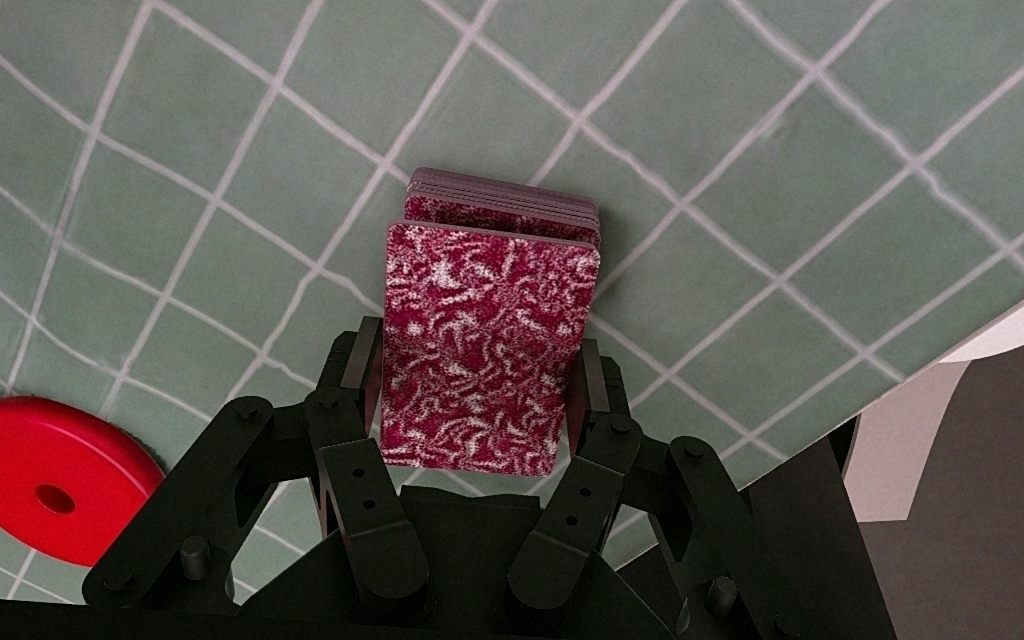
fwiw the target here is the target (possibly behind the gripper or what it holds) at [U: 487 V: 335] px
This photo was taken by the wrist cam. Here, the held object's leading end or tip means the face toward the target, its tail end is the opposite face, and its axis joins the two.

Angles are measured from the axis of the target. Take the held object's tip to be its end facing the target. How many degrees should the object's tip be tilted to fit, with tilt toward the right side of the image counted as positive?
8°
